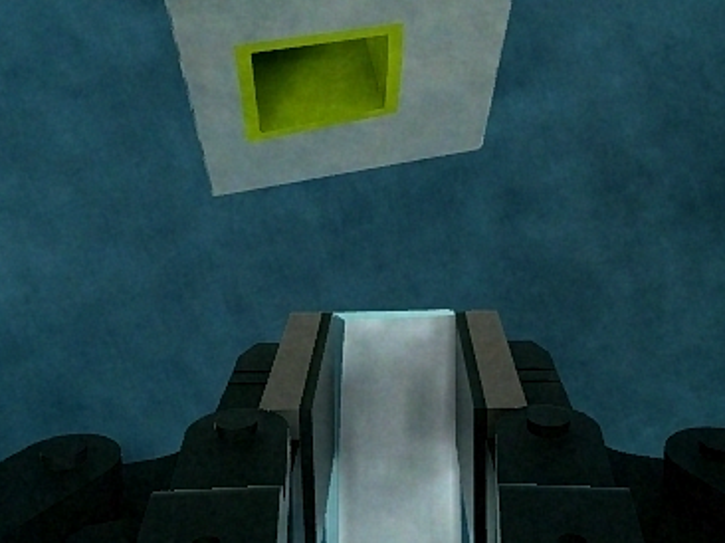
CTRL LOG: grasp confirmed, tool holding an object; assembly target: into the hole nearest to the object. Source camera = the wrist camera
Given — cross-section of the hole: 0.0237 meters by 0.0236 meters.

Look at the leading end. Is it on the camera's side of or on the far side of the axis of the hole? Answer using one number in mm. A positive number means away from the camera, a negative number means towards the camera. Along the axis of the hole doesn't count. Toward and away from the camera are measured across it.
+10

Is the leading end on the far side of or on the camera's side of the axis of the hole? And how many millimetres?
10 mm to the far side

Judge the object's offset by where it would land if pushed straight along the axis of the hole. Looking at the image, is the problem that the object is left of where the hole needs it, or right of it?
It's right of it.

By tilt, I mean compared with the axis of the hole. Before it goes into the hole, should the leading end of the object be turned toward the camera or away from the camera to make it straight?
away

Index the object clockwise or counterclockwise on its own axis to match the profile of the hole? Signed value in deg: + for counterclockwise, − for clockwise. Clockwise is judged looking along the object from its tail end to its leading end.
+9.7

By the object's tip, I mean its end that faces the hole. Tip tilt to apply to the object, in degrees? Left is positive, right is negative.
+11.6°

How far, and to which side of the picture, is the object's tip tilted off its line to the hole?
11.6° to the right

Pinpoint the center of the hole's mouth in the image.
[322, 85]

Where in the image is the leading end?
[390, 308]

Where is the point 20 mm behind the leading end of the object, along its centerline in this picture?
[395, 435]

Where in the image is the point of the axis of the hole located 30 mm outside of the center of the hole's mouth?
[357, 233]

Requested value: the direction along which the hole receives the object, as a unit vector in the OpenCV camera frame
[-0.22, -0.83, 0.51]

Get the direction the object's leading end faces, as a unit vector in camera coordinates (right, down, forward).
[-0.04, -0.98, 0.18]

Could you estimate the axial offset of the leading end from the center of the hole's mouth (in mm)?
40

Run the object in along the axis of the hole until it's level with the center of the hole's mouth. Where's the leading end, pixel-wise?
[342, 112]

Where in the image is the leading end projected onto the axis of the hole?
[370, 289]

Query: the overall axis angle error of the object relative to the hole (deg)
23.5
